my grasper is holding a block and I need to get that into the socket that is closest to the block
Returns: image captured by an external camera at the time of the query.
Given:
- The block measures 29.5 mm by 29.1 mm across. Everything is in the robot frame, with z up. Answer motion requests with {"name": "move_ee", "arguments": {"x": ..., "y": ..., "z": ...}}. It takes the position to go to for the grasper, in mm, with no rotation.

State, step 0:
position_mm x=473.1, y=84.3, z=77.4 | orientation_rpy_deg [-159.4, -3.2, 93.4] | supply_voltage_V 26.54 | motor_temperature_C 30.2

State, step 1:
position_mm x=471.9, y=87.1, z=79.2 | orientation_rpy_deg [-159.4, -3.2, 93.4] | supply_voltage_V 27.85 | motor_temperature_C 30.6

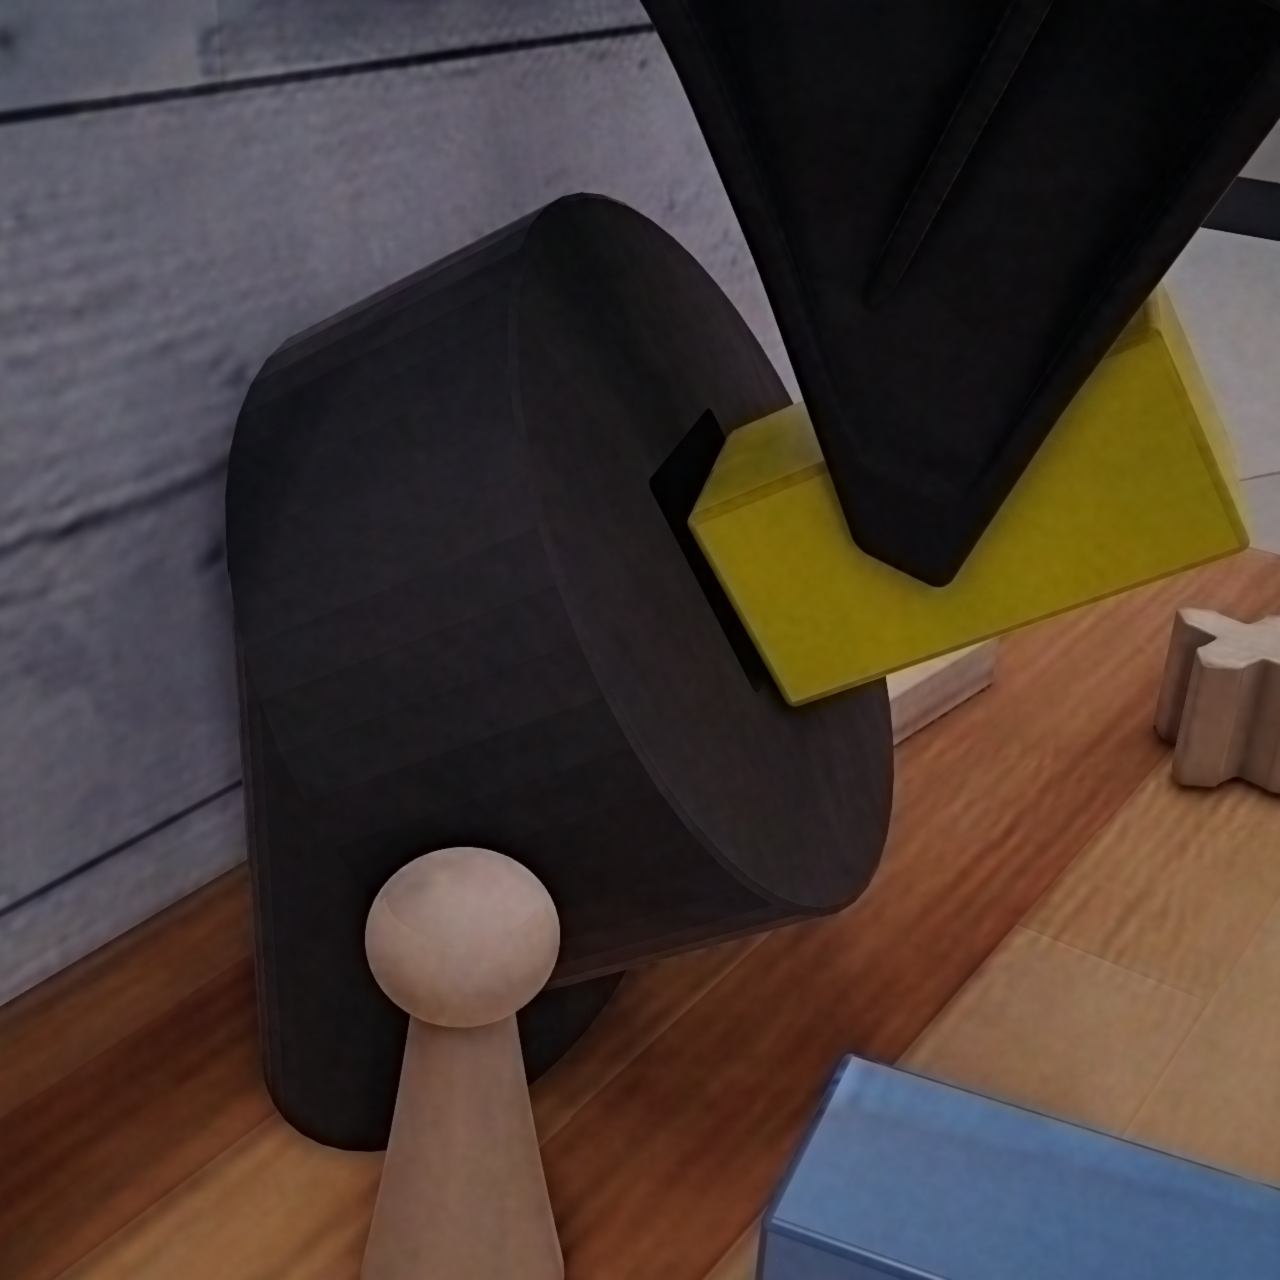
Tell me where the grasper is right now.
x=471.9, y=87.1, z=79.2
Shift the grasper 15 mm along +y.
{"name": "move_ee", "arguments": {"x": 471.9, "y": 102.1, "z": 79.2}}
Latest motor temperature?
30.6 C
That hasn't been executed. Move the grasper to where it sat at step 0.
{"name": "move_ee", "arguments": {"x": 473.1, "y": 84.3, "z": 77.4}}
